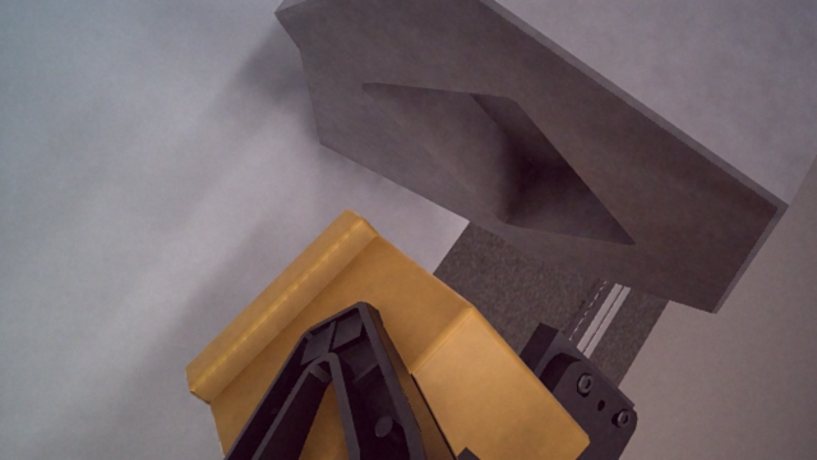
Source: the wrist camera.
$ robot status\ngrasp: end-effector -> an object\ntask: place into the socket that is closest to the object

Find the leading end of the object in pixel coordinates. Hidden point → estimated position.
[471, 324]
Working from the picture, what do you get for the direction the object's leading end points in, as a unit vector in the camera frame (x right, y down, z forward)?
[0.70, -0.71, 0.12]
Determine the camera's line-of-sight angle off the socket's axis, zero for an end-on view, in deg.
71
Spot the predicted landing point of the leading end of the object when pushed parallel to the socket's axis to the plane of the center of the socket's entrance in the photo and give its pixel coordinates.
[548, 197]
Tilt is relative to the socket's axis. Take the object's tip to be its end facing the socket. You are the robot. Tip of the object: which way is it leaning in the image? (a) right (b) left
a
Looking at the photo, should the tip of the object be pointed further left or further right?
It should be pointed further left.
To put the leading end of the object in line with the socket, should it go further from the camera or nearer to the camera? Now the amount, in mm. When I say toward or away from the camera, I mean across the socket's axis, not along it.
0.8 mm further
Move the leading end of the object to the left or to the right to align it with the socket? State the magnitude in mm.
11.8 mm left
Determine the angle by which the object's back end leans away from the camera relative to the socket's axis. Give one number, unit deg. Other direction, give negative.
1
